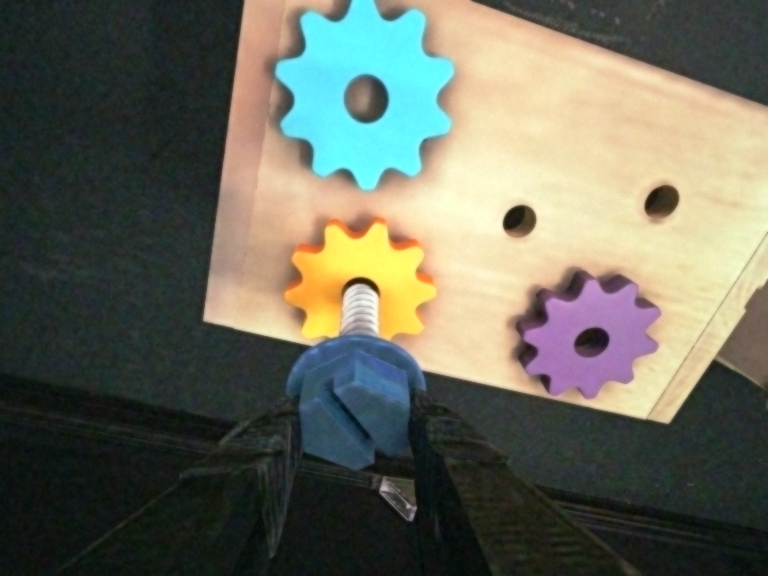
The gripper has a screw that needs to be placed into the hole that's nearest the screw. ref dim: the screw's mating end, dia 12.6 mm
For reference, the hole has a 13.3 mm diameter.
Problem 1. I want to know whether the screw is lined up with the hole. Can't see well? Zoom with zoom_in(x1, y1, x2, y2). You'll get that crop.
zoom_in(290, 240, 440, 390)
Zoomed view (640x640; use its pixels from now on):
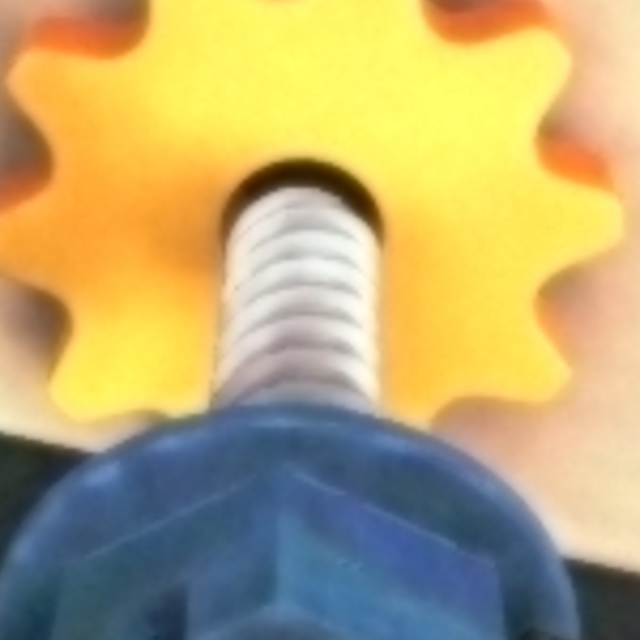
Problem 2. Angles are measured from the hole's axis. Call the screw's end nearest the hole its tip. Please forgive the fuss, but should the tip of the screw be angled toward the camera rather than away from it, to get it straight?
No
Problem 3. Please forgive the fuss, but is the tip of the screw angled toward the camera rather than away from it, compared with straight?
Yes
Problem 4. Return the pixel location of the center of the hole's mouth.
(301, 235)
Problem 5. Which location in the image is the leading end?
(295, 244)
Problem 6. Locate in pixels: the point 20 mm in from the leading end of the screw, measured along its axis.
(288, 384)
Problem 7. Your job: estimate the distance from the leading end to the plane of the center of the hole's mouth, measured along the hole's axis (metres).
0.0022
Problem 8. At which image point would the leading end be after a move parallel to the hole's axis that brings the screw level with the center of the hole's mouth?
(295, 233)
